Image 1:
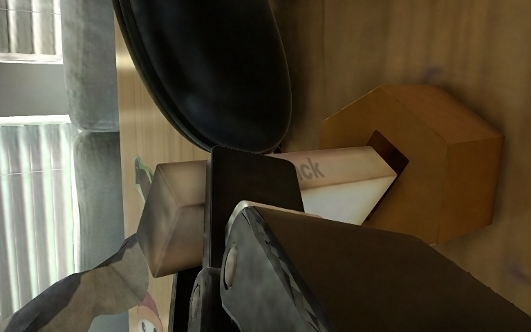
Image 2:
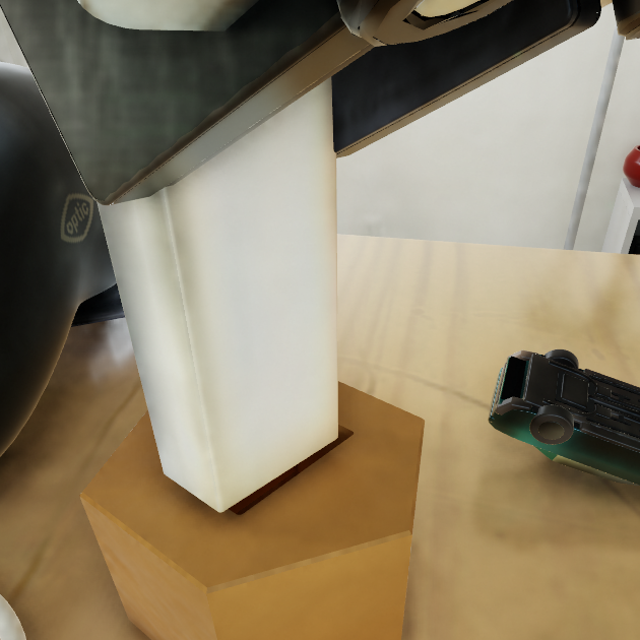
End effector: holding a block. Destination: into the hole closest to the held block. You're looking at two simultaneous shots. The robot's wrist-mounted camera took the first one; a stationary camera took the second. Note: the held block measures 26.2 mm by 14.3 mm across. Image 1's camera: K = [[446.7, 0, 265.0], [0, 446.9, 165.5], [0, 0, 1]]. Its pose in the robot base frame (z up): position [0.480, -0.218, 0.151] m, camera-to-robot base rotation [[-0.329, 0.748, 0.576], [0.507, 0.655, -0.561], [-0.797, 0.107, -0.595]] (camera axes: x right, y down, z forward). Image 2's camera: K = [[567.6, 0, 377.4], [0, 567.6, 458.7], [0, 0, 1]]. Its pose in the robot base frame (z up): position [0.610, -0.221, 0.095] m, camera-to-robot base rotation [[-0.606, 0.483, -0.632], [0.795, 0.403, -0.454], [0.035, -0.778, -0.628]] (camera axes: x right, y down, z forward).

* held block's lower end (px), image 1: [364, 188]
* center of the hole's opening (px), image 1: [371, 176]
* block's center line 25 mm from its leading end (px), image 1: [310, 197]
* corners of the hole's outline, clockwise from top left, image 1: [375, 128], [409, 160], [367, 222], [339, 189]
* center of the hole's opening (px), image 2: [268, 451]
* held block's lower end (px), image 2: [255, 456]
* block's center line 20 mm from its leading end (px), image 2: [242, 347]
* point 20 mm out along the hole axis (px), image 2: [257, 348]
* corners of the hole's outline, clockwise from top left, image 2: [172, 472], [291, 401], [355, 432], [239, 516]
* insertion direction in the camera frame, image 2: [-0.04, 0.78, 0.63]
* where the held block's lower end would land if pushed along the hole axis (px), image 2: [256, 465]
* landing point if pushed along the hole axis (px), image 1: [368, 187]
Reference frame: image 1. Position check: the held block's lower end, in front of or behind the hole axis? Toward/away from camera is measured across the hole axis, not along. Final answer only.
behind
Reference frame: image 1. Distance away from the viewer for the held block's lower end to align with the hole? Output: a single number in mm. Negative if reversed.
-2.3
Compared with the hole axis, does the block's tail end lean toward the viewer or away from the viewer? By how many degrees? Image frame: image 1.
0.5° toward
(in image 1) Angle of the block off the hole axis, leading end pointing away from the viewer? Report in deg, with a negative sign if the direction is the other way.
0.5
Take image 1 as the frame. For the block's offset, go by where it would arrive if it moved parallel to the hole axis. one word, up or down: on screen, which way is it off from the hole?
down
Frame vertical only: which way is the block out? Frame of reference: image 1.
Toward the bottom
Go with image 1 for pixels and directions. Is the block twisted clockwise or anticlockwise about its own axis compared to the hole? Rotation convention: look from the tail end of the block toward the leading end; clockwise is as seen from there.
clockwise
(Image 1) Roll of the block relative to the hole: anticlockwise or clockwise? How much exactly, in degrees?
1.6° clockwise
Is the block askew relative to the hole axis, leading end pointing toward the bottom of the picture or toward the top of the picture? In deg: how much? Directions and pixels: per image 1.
1.4° down
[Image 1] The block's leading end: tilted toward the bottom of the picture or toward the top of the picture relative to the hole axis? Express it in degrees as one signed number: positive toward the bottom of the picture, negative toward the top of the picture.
1.4
